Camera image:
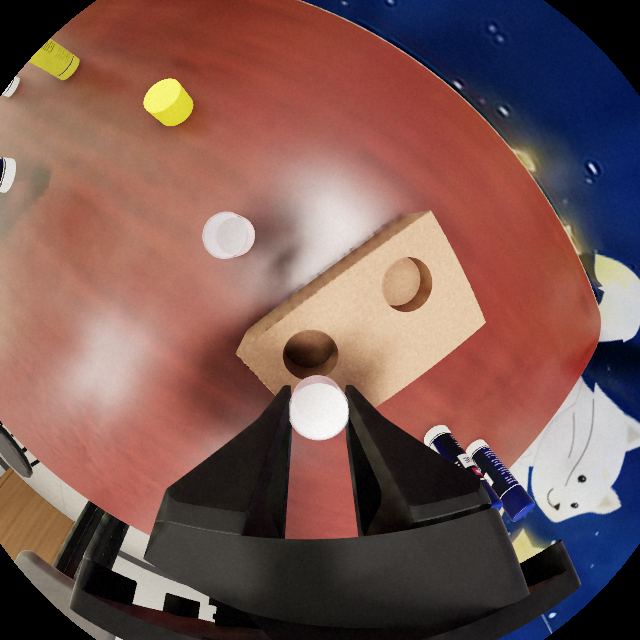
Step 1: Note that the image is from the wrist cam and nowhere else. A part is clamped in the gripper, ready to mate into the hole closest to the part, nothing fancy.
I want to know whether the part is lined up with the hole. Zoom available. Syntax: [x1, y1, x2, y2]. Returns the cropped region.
[230, 330, 400, 500]
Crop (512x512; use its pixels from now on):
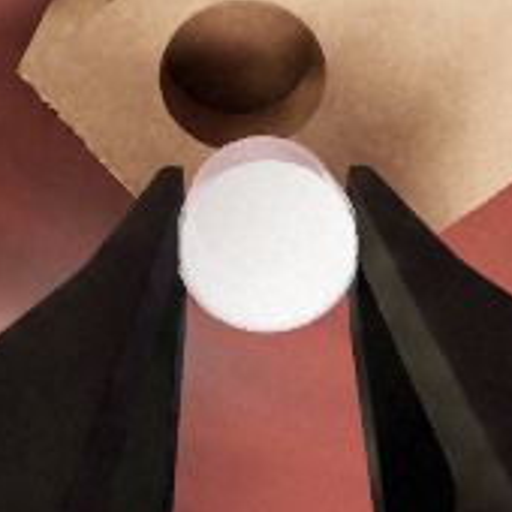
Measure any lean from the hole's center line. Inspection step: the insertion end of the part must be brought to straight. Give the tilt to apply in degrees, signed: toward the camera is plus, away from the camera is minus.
23°
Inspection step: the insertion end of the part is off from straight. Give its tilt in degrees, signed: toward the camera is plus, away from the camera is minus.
-23°
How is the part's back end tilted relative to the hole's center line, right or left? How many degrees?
0°
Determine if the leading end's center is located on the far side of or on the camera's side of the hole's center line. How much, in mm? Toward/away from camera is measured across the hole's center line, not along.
18 mm to the far side
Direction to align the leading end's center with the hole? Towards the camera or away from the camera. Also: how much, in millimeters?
18 mm towards
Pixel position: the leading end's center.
(263, 211)
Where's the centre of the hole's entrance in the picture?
(243, 78)
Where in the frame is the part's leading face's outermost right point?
(339, 199)
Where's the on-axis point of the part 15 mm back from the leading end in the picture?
(266, 231)
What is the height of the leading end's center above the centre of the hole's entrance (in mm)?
14
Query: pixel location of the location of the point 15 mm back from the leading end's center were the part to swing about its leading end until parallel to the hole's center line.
(271, 266)
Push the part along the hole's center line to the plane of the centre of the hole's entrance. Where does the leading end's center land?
(256, 168)
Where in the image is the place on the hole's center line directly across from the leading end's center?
(248, 115)
